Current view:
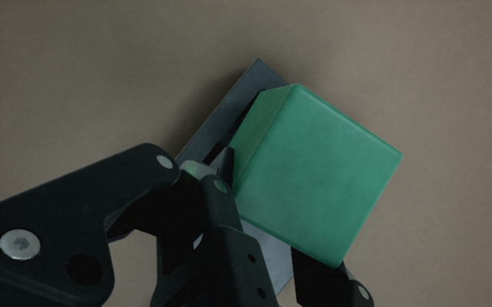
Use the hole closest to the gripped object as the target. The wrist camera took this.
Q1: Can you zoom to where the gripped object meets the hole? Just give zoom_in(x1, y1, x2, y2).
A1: zoom_in(120, 40, 380, 300)
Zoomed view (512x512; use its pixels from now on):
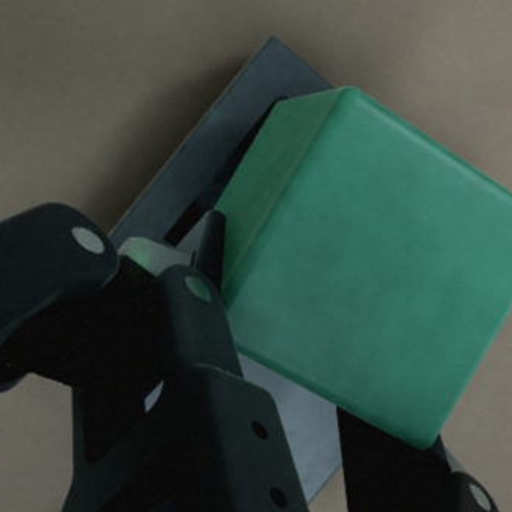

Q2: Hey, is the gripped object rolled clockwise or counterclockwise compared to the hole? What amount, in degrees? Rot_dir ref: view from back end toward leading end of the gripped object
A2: Counterclockwise, 8 degrees

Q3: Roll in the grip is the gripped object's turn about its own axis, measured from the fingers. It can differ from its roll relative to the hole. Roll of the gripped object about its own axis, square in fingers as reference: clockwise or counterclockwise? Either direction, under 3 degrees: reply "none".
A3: Counterclockwise

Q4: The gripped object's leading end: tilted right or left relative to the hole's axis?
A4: Left

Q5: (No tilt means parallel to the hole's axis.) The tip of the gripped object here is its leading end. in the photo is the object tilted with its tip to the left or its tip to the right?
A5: left

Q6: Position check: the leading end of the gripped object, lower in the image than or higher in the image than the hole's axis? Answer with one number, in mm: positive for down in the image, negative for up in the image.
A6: 0.9

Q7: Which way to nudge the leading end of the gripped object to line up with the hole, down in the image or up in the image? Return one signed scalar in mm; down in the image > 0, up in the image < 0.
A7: -0.9

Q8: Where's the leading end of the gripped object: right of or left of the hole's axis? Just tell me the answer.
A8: Right
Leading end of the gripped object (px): (309, 239)
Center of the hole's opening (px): (294, 230)
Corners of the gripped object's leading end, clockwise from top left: (277, 98), (438, 203), (339, 370), (170, 278)
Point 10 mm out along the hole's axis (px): (301, 235)
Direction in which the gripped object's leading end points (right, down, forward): [-0.21, -0.11, 0.97]
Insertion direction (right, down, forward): [-0.12, -0.12, 0.99]

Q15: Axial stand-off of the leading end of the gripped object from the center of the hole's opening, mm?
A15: Unclear from nearly end-on: probably 6 to 25 mm. A side view would help.
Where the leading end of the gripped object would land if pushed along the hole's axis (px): (301, 233)
